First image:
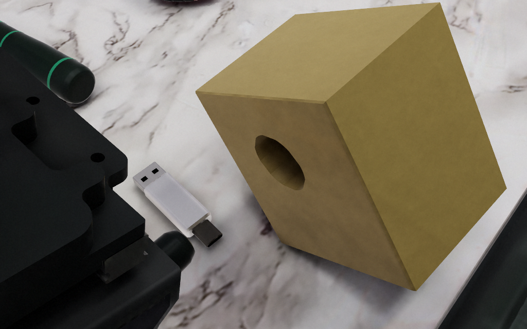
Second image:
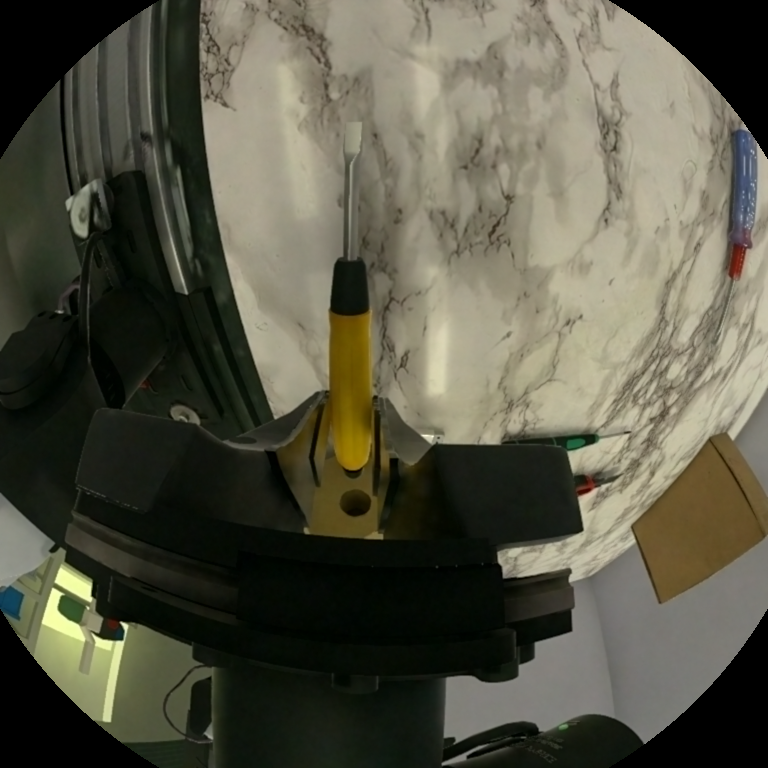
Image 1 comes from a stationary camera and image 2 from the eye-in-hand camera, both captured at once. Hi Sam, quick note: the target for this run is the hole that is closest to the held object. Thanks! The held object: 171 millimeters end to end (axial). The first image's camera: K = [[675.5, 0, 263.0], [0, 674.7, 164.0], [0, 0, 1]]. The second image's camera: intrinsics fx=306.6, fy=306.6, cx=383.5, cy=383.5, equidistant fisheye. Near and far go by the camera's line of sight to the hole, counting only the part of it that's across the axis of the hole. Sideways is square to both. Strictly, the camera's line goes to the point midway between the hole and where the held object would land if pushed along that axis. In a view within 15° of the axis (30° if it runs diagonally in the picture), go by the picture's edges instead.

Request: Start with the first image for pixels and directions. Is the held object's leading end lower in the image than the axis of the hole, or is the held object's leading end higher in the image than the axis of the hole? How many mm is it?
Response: higher, 1.3 mm
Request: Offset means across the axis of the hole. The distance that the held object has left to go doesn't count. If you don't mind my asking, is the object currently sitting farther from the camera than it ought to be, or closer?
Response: closer
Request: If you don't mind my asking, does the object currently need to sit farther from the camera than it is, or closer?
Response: farther
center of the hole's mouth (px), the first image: (279, 163)
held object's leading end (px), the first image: (186, 239)
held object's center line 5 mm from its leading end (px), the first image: (174, 250)
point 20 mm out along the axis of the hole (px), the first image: (236, 201)
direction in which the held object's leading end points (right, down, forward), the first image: [0.69, -0.62, 0.39]
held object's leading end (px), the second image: (353, 473)
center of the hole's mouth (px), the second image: (355, 502)
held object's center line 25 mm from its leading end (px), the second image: (352, 446)
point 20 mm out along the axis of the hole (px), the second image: (354, 487)
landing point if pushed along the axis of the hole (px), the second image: (354, 506)
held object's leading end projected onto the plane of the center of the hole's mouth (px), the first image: (279, 157)
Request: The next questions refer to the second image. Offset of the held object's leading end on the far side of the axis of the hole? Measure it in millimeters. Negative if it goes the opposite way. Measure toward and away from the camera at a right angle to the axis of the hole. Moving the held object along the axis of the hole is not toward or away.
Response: -3.3
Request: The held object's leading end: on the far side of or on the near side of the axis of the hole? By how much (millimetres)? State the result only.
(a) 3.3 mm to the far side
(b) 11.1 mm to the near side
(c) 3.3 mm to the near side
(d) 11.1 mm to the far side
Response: c
